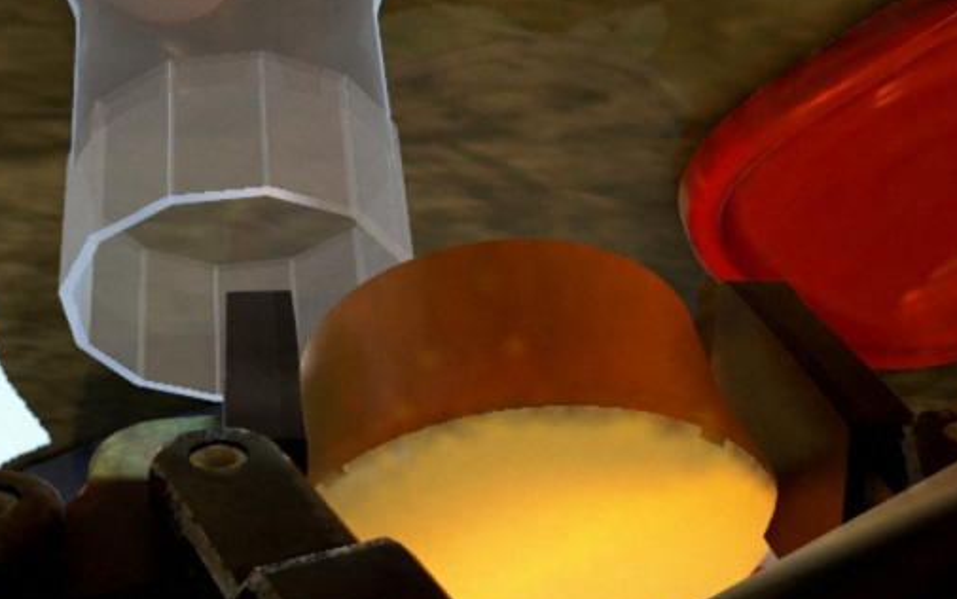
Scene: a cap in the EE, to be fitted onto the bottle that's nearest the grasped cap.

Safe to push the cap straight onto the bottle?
Not yet. Swing the cap's rear end 3° away from the camera, pivoting on its leading end. Move the cap 28.2 mm left and 8.7 mm towards the camera. Then guide it straight on.

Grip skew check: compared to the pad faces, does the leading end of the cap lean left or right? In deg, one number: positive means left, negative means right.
0

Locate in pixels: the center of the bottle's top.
(241, 301)

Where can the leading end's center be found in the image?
(496, 367)

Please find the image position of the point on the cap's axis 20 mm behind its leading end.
(521, 521)

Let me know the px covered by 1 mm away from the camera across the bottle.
5.3

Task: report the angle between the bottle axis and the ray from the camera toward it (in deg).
54°

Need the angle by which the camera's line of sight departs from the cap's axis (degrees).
54°

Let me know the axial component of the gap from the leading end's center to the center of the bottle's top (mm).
6.3 mm

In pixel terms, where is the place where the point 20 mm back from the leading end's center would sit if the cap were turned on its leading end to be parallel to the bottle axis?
(522, 526)

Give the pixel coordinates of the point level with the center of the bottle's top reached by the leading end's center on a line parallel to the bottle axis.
(488, 322)

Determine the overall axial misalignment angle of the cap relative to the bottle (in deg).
3°
